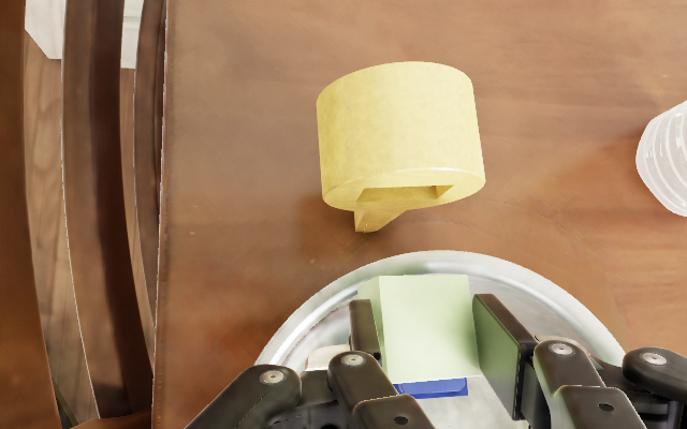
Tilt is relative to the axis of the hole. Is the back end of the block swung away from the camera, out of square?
No

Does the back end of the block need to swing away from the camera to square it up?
Yes

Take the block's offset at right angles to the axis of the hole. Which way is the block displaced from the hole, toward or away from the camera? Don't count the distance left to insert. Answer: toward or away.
toward

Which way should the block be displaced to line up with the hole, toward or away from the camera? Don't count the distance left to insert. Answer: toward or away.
away

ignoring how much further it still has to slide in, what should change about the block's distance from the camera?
make it farther
